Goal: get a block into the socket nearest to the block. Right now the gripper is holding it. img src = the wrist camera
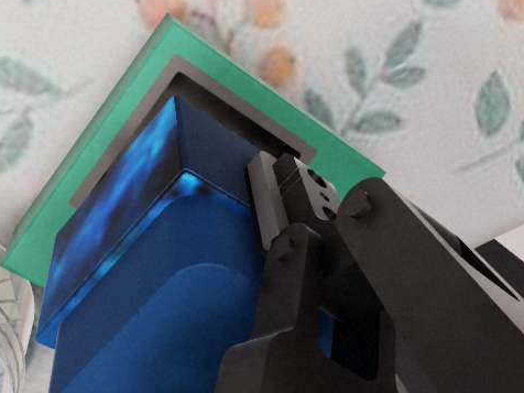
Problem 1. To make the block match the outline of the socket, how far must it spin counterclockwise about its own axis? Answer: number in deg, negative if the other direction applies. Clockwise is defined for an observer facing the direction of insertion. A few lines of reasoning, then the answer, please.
Across its leading end, its midline runs from (110,168) to (263,253)
Matched to the socket, that would run from (109,170) to (264,252)
So it's rolled about 1° clockwise
Final answer: 1
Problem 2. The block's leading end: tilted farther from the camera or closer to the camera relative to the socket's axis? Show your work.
If it were straight, the block would be seen about 28° from end-on
It's seen about 39° from end-on
Its tail end leans 39 - 28 = 11° farther from the camera, so its leading end points closer to the camera
Final answer: closer
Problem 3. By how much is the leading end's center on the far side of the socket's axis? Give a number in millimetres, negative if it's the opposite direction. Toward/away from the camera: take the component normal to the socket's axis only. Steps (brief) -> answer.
Leading end at (192,214), socket at (196,176)
Gap along the axis ≈ 44.8 mm
Pushed straight in, it lands at (179,162)
Its miss has a component of 18.6 px closer to the camera
Scale that way ≈ 2.28 px/mm
Offset = 18.6 / 2.28 = 8.2 mm
Final answer: -8.2
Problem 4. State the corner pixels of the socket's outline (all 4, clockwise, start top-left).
(178,70), (302,154), (213,271), (85,199)
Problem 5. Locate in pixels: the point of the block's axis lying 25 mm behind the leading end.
(200,271)
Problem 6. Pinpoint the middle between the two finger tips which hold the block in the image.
(202,260)
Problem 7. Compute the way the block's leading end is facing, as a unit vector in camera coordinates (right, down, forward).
[-0.14, -0.45, 0.88]
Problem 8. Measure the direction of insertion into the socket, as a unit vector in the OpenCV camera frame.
[-0.18, -0.25, 0.95]
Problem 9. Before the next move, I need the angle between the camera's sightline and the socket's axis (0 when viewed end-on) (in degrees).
25
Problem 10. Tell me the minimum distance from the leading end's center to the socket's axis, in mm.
9.6
